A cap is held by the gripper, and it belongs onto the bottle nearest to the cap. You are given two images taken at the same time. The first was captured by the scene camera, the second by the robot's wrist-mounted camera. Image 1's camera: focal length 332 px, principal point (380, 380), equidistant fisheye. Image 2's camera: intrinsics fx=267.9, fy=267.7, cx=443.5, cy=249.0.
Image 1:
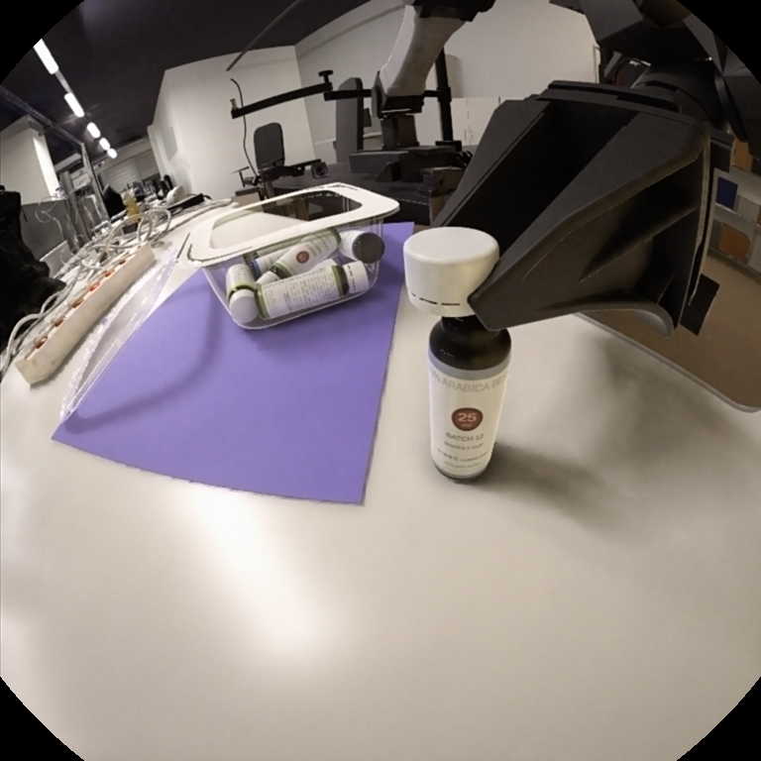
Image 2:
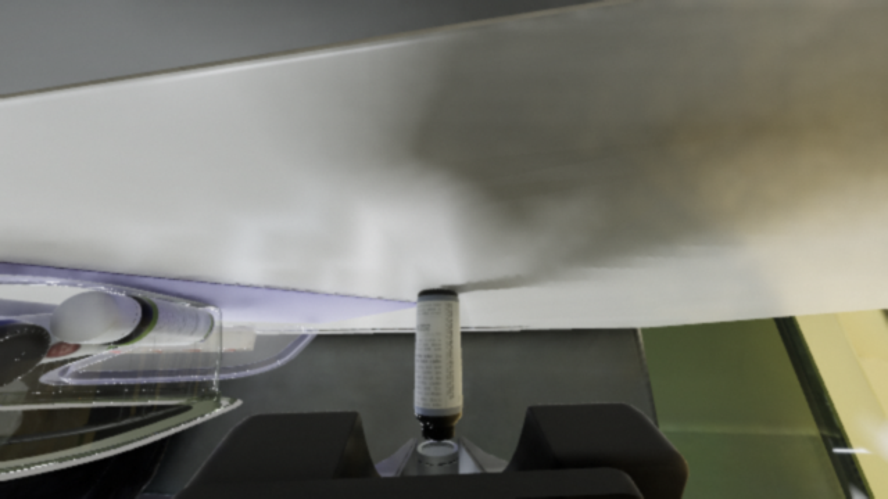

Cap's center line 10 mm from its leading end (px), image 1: (451, 255)
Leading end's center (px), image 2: (437, 447)
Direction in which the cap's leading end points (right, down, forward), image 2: [-0.01, -0.95, 0.31]
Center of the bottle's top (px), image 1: (471, 309)

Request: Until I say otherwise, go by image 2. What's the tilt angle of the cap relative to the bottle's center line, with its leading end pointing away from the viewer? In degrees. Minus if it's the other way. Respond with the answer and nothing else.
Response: -0.7
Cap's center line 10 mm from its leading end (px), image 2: (437, 471)
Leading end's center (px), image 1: (452, 293)

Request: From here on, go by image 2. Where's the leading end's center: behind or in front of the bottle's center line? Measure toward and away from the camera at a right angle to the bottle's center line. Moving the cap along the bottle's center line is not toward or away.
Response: Behind

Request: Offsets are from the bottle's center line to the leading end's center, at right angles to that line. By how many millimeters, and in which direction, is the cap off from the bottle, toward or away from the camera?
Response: 6 mm away from the camera
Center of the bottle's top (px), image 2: (438, 435)
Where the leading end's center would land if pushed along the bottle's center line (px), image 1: (452, 317)
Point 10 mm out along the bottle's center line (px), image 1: (472, 275)
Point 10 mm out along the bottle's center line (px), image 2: (438, 459)
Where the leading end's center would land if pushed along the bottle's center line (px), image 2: (437, 431)
